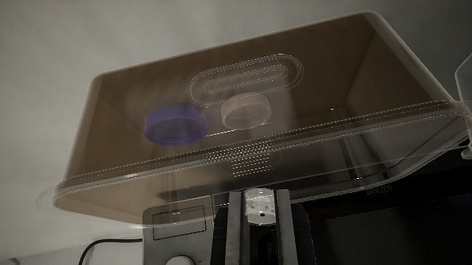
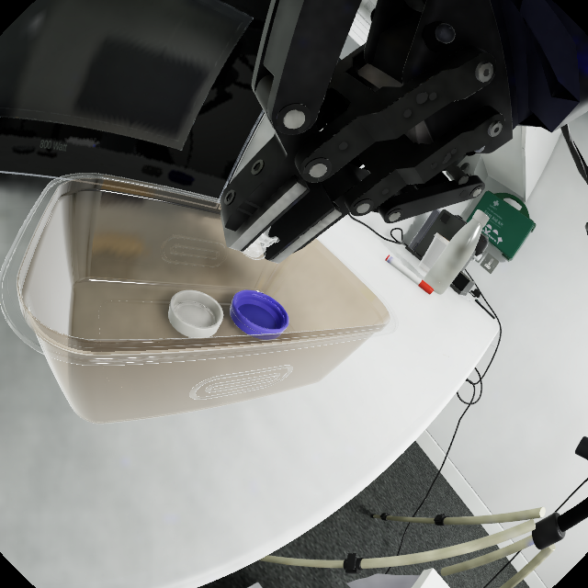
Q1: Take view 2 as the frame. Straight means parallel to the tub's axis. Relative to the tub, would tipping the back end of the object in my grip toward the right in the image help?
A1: No

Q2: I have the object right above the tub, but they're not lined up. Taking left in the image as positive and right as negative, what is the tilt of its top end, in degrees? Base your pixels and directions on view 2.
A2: -16.7°

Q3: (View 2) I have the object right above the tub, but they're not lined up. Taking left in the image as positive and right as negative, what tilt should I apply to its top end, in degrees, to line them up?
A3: 16.7°

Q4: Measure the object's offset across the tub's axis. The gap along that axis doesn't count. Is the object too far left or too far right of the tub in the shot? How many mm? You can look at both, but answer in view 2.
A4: Right, 2 mm

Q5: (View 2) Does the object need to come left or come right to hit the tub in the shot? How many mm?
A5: Left, 2 mm

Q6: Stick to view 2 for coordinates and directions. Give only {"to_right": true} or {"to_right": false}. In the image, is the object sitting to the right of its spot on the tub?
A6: {"to_right": true}

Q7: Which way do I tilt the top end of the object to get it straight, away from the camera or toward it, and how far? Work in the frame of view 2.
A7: Away from the camera, 4.2 degrees

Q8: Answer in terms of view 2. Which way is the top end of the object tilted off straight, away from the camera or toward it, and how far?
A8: Toward the camera, 4.2 degrees

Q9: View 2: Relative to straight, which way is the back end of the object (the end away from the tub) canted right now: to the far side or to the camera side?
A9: Camera side

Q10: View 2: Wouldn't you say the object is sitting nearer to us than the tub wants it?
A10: Yes

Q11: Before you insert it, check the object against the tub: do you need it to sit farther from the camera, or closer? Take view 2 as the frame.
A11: Farther
